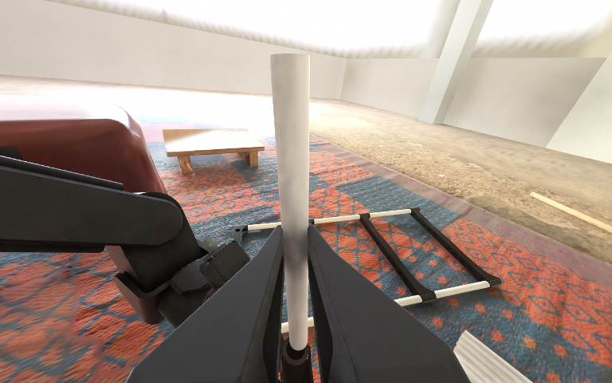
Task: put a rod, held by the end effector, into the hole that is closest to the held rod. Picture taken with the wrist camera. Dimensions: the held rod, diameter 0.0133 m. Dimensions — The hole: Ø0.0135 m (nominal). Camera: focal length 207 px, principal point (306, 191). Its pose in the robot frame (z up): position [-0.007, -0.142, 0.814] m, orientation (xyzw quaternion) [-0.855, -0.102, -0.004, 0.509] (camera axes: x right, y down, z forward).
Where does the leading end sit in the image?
(298, 340)
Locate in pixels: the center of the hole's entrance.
(295, 348)
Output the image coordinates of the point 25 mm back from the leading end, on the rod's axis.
(298, 320)
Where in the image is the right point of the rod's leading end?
(307, 341)
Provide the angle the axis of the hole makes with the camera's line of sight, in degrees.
24
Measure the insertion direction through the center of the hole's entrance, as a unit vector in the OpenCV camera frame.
[-0.11, 0.87, 0.48]
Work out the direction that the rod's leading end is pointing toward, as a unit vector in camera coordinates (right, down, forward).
[0.00, 0.88, 0.48]
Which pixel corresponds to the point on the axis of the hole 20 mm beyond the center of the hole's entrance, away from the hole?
(298, 334)
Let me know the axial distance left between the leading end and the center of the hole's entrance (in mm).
3.0
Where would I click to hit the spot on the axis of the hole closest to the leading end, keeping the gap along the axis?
(296, 346)
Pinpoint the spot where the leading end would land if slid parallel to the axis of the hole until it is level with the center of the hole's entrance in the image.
(298, 342)
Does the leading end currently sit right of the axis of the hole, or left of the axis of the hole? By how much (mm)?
1.0 mm right
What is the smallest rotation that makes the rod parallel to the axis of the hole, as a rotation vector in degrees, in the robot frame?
[-1, 6, 0]
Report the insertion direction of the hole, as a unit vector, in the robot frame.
[0.00, 0.00, -1.00]
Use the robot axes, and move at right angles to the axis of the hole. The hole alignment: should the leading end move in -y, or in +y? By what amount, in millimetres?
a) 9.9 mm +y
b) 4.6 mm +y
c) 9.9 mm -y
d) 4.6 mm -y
d
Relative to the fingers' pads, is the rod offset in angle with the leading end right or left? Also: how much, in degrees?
0°
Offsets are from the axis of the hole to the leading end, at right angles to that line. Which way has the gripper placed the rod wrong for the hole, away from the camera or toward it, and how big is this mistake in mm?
Away from the camera, 4.6 mm.
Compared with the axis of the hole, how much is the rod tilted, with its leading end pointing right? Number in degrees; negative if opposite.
6
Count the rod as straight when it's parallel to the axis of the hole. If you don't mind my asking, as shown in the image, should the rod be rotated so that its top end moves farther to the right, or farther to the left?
Its top end should move 6° farther to the right.
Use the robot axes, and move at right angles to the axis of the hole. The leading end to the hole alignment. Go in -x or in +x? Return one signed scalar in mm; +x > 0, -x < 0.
-0.9
